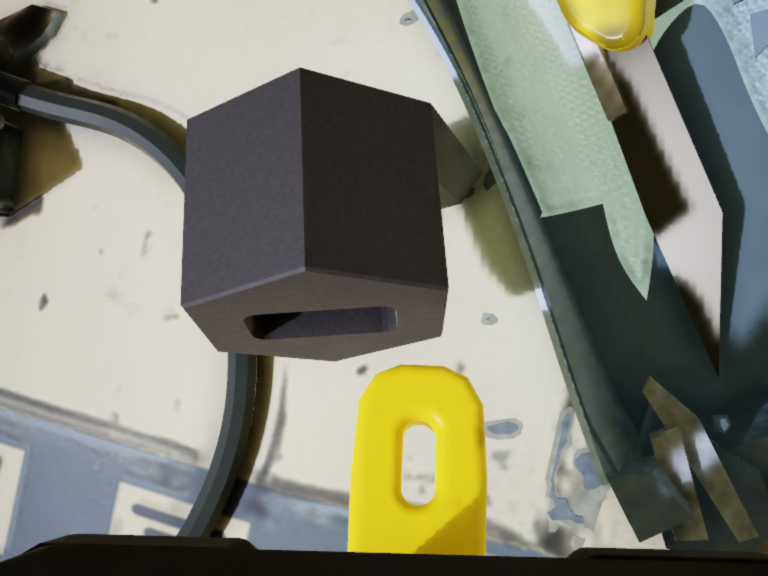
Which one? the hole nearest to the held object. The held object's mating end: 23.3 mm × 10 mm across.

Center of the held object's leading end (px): (422, 369)
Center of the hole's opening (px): (322, 323)
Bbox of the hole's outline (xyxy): [239, 305, 397, 340]
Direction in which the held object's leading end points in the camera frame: [0.05, -0.93, 0.36]
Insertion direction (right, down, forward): [-0.06, -0.93, 0.36]
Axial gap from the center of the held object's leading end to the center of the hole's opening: 9.5 mm
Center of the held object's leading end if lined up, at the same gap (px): (324, 372)
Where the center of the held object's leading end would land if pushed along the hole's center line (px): (418, 321)

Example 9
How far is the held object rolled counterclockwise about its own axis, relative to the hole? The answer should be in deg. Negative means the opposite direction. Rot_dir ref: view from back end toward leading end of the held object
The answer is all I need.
0

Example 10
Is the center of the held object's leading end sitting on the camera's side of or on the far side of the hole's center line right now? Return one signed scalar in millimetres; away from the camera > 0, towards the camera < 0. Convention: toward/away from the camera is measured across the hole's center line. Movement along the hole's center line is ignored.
1.9

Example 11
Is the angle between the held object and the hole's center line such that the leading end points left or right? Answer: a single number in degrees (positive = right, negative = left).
6

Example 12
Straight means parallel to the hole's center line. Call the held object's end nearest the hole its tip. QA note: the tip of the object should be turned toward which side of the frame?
Left

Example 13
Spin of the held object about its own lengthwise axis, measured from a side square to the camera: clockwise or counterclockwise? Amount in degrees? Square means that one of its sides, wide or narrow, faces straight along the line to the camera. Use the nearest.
Clockwise, 1 degree
